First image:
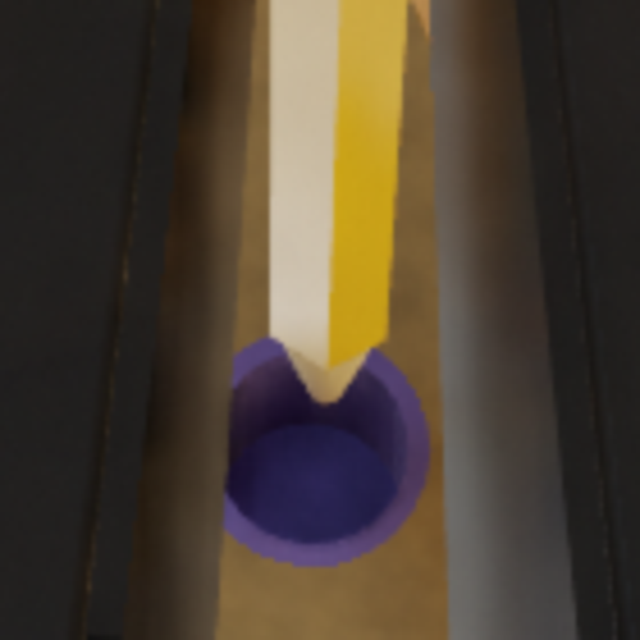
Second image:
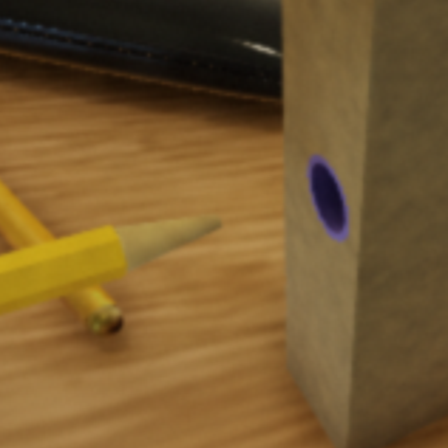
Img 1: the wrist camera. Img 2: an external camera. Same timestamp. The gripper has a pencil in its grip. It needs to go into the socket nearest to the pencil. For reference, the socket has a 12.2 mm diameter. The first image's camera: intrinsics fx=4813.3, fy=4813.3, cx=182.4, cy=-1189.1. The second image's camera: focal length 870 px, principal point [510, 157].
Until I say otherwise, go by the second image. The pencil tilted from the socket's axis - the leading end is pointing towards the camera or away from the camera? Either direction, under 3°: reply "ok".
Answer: ok
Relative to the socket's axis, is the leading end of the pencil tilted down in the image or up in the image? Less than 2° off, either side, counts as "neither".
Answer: neither
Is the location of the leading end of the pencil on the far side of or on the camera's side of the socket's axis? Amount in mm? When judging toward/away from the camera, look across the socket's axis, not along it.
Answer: Camera's side, 1.9 mm
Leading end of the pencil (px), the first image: [325, 385]
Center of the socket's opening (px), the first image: [311, 446]
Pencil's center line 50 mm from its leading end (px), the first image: [336, 80]
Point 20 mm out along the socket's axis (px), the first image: [313, 335]
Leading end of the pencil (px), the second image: [219, 220]
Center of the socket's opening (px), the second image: [327, 198]
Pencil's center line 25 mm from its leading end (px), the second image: [38, 273]
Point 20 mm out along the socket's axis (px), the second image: [207, 236]
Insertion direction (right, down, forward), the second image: [0.80, -0.26, 0.54]
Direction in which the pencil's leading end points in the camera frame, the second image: [0.79, -0.25, 0.56]
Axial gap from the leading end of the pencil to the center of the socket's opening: 18.0 mm
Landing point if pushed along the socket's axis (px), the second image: [328, 187]
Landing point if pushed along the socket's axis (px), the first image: [322, 483]
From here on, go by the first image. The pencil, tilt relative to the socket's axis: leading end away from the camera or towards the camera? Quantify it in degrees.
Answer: Away, 2°
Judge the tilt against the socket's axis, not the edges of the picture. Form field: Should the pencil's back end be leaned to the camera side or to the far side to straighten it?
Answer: The back end should be leaned 2° to the far side.
